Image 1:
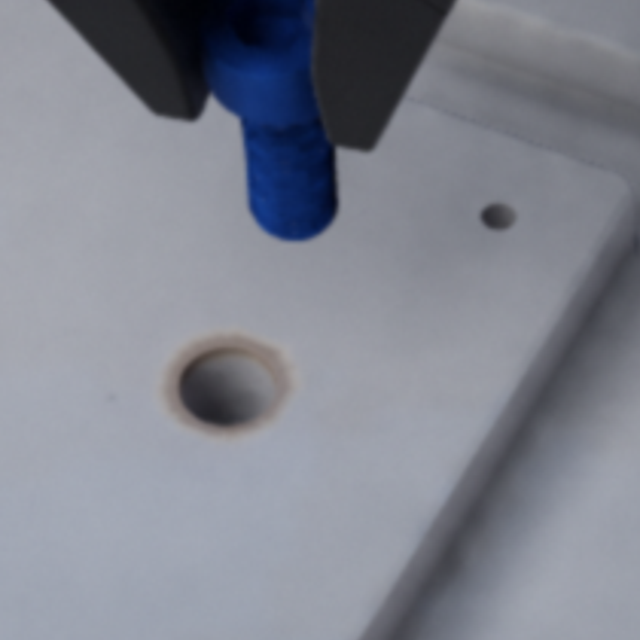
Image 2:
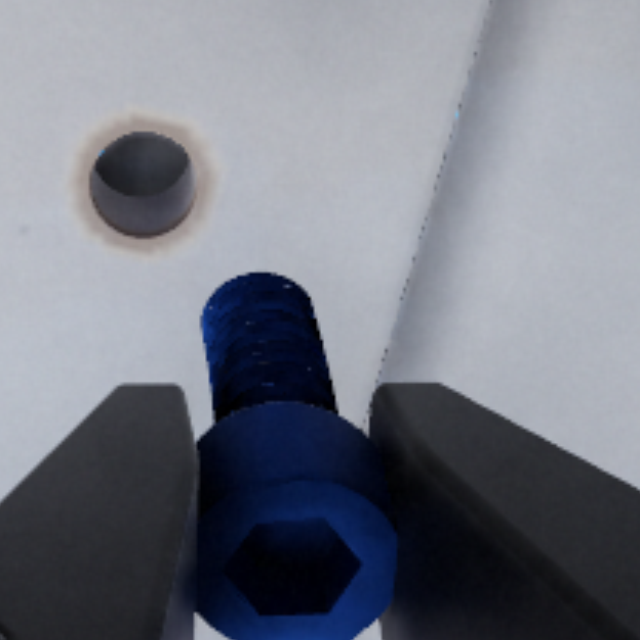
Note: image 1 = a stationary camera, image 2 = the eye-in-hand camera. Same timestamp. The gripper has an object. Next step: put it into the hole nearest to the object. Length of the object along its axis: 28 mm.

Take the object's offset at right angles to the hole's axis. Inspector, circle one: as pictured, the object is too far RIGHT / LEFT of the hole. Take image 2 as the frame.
Right

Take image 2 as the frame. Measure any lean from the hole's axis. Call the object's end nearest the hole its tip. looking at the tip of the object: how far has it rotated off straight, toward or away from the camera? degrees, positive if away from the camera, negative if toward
-6°

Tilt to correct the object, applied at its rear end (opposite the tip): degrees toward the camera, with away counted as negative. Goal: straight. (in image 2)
6°

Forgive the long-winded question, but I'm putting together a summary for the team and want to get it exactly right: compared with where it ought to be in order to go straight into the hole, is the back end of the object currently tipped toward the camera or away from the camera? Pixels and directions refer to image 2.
Away

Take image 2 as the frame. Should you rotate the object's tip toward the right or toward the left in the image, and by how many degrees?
Toward the left, 2°

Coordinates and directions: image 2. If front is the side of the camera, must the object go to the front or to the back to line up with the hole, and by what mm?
To the front, 1.5 mm.

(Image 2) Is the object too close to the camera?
No.
